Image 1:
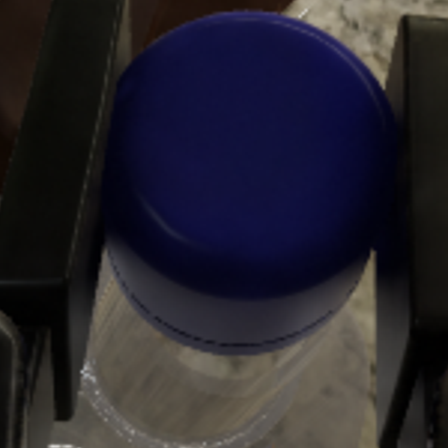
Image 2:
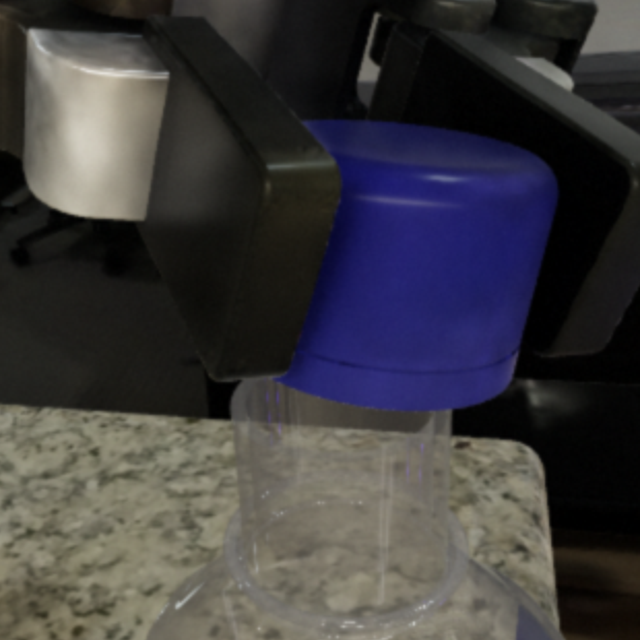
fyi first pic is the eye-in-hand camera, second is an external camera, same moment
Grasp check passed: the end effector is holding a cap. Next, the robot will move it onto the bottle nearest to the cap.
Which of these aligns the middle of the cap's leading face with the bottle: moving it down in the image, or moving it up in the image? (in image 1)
Down
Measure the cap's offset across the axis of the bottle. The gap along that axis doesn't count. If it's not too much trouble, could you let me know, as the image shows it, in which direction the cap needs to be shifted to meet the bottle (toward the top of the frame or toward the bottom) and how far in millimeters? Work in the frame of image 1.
Toward the bottom of the frame, 4.2 mm
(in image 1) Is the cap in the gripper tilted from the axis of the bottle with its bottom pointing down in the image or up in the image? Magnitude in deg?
0°
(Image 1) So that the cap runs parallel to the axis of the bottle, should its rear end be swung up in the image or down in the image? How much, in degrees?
0°
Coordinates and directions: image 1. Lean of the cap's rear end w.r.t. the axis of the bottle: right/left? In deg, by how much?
Left, 10°
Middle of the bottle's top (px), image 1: (232, 279)
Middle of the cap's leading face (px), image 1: (239, 217)
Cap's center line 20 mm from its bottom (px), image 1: (251, 140)
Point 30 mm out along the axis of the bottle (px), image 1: (303, 179)
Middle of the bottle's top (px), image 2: (338, 399)
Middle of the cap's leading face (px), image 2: (367, 348)
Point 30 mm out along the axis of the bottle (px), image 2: (333, 142)
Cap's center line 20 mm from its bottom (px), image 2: (398, 163)
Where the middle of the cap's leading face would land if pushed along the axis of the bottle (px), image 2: (367, 413)
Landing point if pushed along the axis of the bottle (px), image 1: (223, 243)
